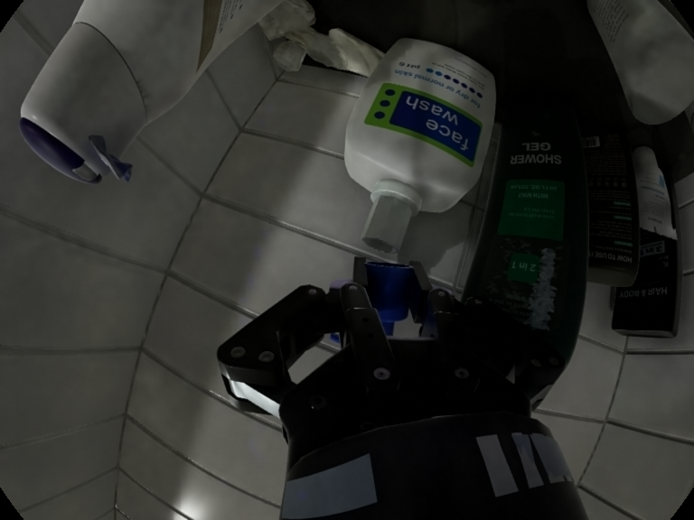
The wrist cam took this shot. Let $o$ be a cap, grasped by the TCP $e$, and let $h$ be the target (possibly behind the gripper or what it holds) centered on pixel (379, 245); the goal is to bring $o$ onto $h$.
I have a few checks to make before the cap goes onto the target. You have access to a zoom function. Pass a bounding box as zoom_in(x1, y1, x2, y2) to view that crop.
zoom_in(330, 200, 480, 350)
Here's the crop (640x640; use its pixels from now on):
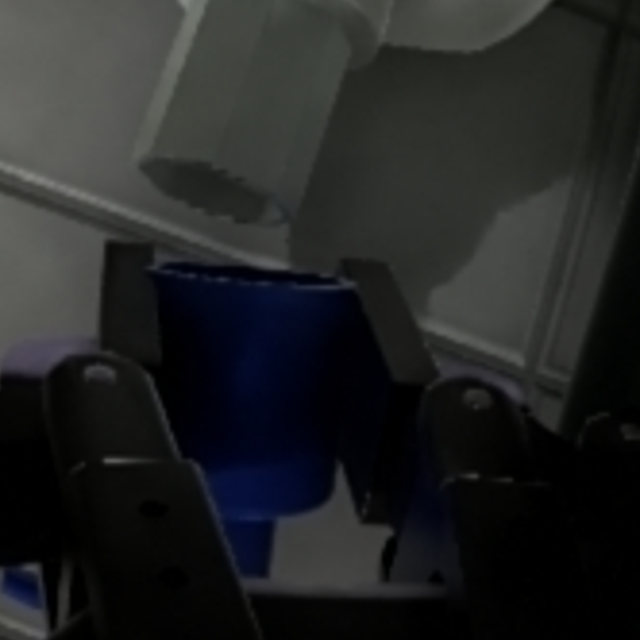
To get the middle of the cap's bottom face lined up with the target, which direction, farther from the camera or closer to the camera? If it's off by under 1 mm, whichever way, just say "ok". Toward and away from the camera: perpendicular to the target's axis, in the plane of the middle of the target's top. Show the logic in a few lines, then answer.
Leading end at (250, 273), target at (210, 191)
Gap along the axis ≈ 9.8 mm
Pushed straight on, it lands at (273, 209)
Its miss has a component of 4.9 px closer to the camera
Scale that way ≈ 2.02 px/mm
Offset = 4.9 / 2.02 = 2.4 mm
Final answer: farther
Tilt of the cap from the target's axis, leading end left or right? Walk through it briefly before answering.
Leading end at (250, 273)
30 mm back along its center line: (230, 484)
If it were straight, that would be at (175, 478)
The difference has a component of 57.4 px right
At about 7.22 px/mm, that's 57.4 / 7.22 = 8.0 mm
Its back end leans asin(8.0 / 30) = 15° that way, so its leading end points left
Final answer: left
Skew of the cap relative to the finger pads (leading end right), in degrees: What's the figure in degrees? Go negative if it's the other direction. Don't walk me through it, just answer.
0
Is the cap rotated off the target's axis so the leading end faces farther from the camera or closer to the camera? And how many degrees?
closer, 18 degrees
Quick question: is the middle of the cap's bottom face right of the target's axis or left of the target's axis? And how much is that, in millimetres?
right, 9.2 mm
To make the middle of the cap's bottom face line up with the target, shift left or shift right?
left
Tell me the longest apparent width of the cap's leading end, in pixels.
216 px
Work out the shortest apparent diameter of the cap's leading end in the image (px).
17 px
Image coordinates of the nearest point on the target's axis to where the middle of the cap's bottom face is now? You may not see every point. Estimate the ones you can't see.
(187, 254)
